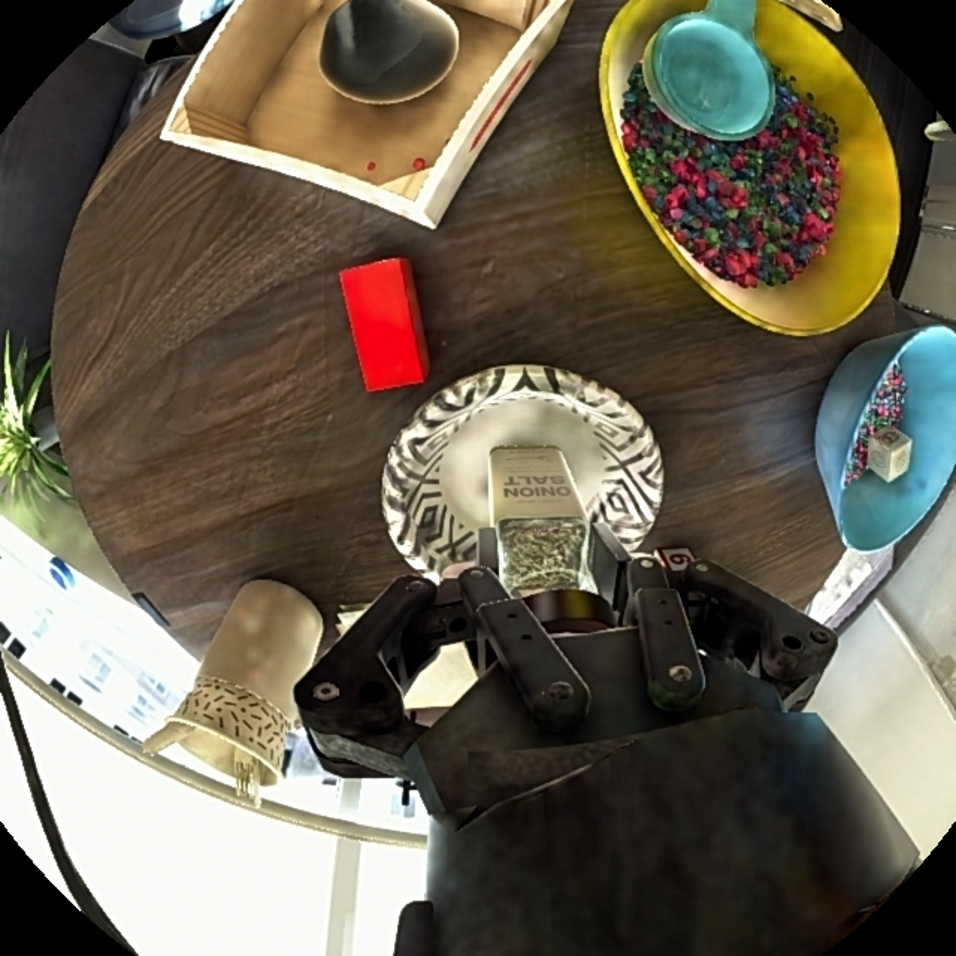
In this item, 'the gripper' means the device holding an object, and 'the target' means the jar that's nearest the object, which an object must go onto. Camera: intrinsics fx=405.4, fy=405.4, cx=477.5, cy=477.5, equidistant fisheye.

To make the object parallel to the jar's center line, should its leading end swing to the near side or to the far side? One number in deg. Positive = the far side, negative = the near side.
4.1

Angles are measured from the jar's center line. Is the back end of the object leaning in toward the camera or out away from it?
away

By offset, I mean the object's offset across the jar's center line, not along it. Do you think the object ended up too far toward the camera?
Yes

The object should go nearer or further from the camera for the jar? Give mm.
Further, 3.1 mm.

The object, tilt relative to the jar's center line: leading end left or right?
right
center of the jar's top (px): [549, 604]
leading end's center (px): [554, 627]
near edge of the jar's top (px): [543, 569]
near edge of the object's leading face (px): [547, 589]
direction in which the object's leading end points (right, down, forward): [0.01, -0.56, 0.83]
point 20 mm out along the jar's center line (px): [557, 644]
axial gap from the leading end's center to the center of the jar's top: 14.3 mm
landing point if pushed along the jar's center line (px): [549, 599]
